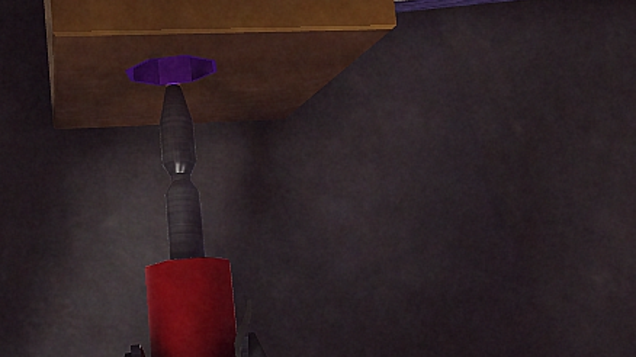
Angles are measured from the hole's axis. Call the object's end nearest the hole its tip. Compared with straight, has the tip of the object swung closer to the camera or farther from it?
farther

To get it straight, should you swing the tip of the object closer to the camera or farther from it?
closer

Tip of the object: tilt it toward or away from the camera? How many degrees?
Toward, 7.0°

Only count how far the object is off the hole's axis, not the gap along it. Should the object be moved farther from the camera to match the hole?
Yes

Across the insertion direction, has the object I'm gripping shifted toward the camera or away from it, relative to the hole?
It has shifted toward the camera.

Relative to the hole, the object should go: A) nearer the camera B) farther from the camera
B
